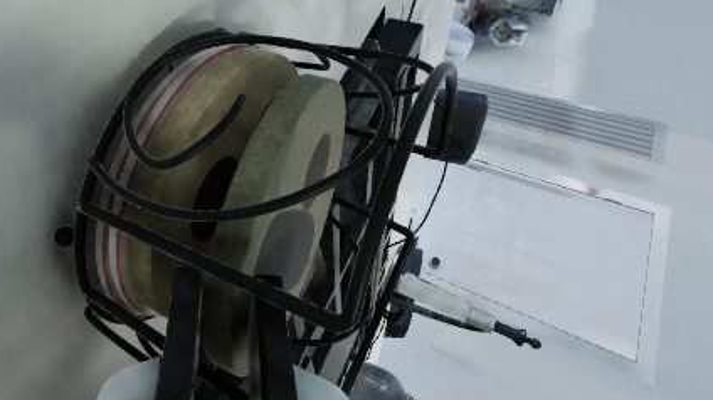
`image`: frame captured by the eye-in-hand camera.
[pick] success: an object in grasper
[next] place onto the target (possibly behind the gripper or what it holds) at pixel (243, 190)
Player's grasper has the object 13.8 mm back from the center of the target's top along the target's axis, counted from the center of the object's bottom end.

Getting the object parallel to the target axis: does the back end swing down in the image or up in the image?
down

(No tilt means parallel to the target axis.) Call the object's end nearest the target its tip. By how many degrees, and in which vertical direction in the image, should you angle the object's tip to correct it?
3.8° up

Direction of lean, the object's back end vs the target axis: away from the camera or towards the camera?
away

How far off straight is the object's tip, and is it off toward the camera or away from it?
3.5°, toward the camera
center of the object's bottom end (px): (273, 215)
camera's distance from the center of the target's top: 17.1 cm
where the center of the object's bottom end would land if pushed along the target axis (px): (238, 201)
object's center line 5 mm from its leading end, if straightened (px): (286, 221)
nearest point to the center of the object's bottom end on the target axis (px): (277, 204)
